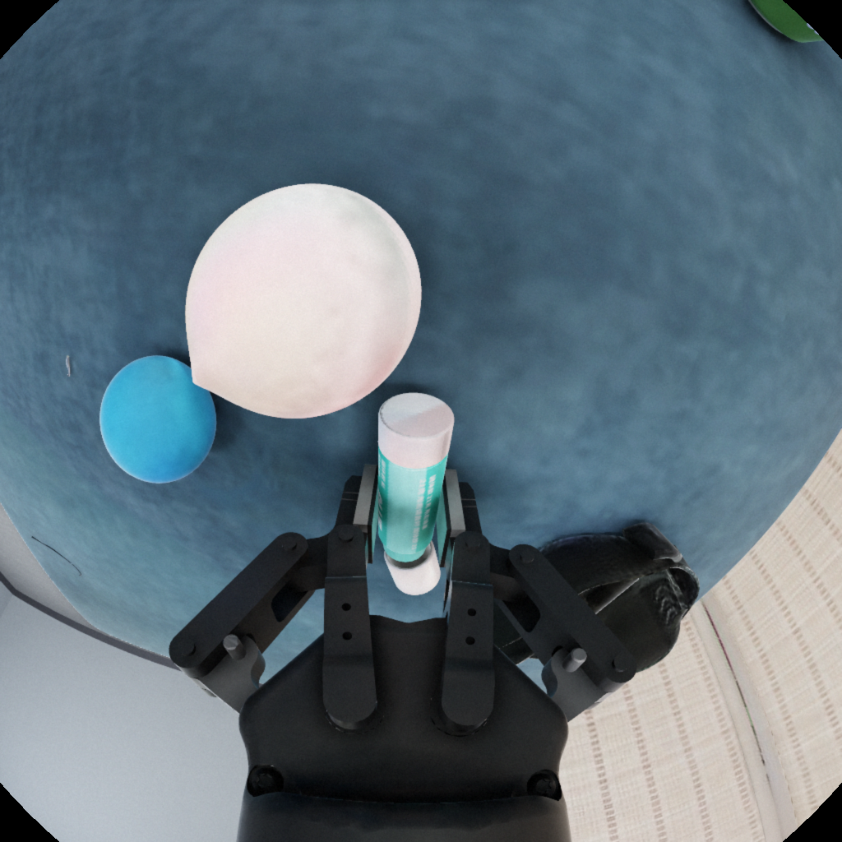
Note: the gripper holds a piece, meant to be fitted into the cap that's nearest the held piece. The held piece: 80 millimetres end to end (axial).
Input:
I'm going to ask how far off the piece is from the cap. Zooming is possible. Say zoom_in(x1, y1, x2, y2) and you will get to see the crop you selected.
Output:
zoom_in(300, 410, 490, 600)
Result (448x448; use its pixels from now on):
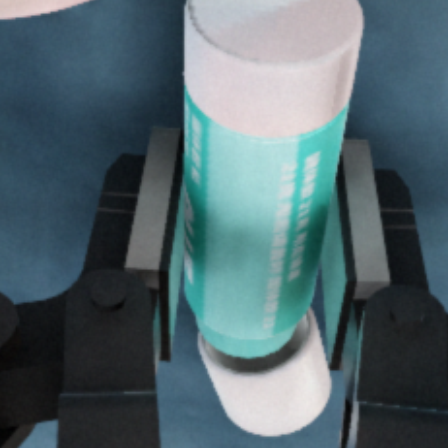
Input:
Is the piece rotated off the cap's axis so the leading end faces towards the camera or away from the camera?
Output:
away
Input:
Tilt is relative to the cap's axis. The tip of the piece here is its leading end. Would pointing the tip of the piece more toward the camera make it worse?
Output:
No
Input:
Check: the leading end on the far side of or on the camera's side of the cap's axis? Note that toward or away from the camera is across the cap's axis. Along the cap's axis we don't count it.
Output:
camera's side
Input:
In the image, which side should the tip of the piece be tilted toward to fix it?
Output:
Right
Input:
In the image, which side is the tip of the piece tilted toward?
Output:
Left
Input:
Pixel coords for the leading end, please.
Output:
(246, 314)
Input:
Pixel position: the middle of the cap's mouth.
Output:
(256, 329)
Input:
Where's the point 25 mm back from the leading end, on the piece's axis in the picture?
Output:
(253, 241)
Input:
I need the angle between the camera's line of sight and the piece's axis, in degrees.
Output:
32.7
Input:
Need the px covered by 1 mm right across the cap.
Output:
4.7
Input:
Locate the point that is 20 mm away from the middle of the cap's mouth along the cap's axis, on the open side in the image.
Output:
(236, 271)
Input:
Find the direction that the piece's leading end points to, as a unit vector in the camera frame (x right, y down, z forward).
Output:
[-0.08, 0.78, 0.63]
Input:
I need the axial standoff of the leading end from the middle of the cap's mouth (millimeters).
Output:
9
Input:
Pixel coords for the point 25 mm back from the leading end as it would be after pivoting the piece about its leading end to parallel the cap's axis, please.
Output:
(219, 234)
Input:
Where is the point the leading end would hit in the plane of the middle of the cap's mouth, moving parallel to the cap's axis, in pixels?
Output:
(254, 338)
